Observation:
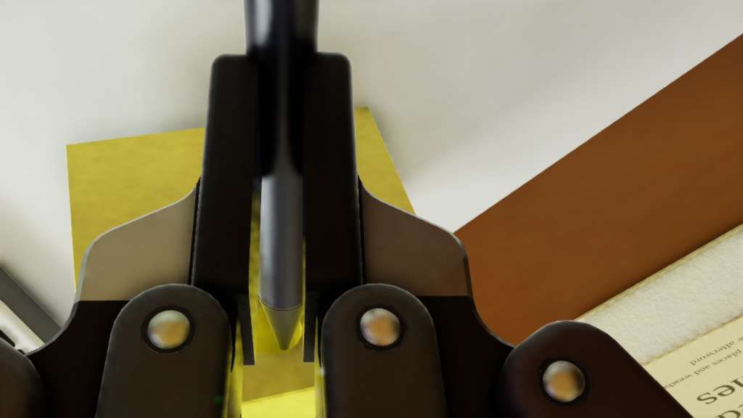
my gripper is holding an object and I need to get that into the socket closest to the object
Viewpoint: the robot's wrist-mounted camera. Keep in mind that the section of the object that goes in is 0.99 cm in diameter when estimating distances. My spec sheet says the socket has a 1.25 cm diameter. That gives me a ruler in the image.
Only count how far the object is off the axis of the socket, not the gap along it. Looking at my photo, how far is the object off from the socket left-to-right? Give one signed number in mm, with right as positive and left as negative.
+2.5 mm
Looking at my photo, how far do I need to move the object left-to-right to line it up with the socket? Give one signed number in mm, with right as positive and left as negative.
-2.5 mm
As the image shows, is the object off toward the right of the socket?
Yes
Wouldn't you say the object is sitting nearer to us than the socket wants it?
Yes
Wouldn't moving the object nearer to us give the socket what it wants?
No
